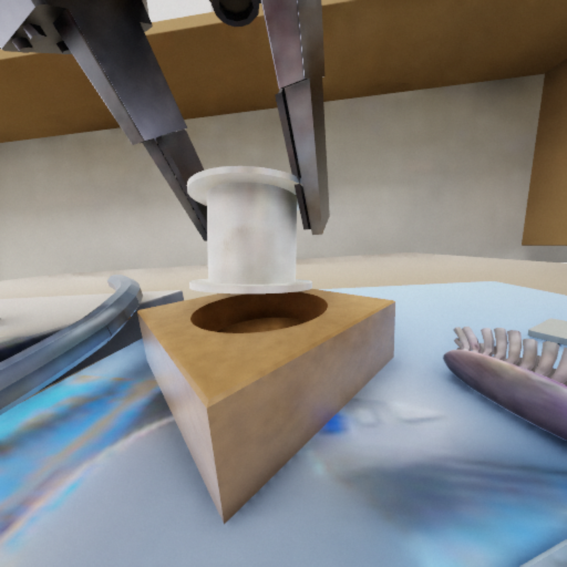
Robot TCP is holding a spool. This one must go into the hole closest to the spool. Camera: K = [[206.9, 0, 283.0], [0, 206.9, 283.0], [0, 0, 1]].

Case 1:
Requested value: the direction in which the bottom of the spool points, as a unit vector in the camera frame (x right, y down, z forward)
[-0.01, 1.00, 0.08]
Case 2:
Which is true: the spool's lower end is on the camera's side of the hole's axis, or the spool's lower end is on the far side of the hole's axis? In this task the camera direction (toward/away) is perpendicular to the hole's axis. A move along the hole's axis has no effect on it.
far side
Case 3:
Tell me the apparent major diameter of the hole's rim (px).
138
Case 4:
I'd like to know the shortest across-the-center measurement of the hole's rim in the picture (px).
40
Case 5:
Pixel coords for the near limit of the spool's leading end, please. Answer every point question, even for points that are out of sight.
(253, 293)
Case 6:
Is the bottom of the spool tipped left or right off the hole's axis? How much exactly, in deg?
5° left
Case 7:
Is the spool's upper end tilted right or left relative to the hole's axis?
right
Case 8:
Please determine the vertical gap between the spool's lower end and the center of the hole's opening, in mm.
6.2
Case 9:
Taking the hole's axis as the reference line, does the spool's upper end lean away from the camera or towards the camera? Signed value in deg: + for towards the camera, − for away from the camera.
-5
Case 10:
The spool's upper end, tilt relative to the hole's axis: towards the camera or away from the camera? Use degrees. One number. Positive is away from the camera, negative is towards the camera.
5
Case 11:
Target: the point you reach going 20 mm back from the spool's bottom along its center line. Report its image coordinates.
(253, 238)
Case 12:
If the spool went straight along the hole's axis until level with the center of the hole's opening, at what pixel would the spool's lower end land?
(254, 300)
